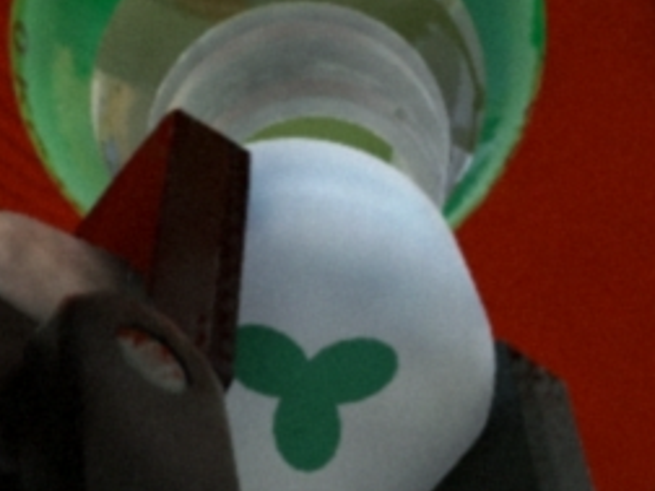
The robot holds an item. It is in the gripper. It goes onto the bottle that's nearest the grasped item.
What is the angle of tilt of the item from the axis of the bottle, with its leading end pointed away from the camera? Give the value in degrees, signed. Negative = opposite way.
1.8

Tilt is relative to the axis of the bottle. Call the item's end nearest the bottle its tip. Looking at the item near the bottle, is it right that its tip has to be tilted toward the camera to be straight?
Yes

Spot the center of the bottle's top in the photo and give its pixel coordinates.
(312, 217)

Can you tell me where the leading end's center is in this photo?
(288, 301)

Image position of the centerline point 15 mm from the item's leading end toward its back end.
(303, 378)

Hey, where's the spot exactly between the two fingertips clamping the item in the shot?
(292, 327)

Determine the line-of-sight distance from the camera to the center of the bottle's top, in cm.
17.5 cm

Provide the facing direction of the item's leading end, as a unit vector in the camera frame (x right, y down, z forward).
[-0.01, -0.33, 0.95]

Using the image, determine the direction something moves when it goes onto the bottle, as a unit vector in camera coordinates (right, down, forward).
[0.00, -0.36, 0.93]

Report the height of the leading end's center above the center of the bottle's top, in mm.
22 mm

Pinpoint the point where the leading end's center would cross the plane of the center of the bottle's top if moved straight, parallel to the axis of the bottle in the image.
(273, 205)
